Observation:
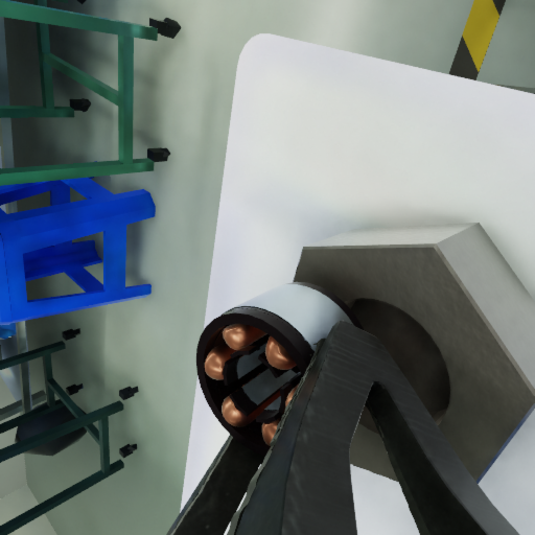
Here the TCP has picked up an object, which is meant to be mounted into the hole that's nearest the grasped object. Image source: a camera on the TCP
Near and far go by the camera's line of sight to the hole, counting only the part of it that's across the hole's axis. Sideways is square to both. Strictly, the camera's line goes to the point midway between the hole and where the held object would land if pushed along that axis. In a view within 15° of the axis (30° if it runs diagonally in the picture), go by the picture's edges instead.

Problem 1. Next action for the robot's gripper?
Swing the object's back end 4° up in the image and 5° away from the camera, pivoting on its leading end. Shift the object 14.5 mm down in the image and 6.2 mm toward the camera. Then guide it straight in.
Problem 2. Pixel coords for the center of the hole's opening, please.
[376, 369]
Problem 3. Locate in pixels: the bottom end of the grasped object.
[309, 345]
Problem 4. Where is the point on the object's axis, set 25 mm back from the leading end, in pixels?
[249, 389]
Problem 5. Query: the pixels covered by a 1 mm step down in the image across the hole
4.0
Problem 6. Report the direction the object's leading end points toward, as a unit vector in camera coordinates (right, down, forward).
[0.59, -0.26, 0.76]
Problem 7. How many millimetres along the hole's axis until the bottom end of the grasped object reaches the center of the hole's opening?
9.6 mm
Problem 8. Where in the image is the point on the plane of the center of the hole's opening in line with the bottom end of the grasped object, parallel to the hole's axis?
[330, 333]
